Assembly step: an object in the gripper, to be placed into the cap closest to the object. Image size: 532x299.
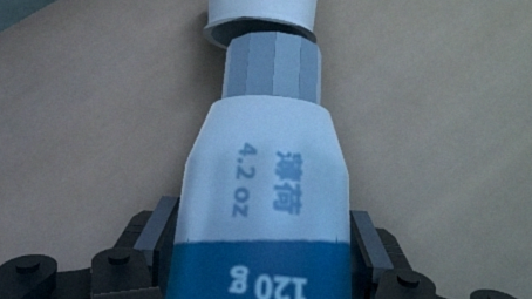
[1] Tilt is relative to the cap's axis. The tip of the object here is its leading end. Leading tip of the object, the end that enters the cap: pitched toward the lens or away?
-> Away
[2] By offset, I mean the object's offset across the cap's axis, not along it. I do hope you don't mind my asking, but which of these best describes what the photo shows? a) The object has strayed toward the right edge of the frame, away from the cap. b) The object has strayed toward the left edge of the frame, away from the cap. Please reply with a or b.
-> a
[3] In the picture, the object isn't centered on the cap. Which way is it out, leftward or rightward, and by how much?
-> Rightward, 5.5 mm
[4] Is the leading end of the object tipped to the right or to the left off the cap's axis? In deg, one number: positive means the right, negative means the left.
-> 0
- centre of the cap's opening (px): [259, 38]
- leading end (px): [274, 52]
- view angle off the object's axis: 65°
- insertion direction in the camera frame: [0.08, -0.95, 0.31]
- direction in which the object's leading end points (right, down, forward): [0.07, -0.91, 0.42]
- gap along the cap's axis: 4.8 mm
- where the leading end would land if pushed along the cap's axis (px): [275, 38]
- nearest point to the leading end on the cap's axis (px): [258, 51]
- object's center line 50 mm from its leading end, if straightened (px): [263, 202]
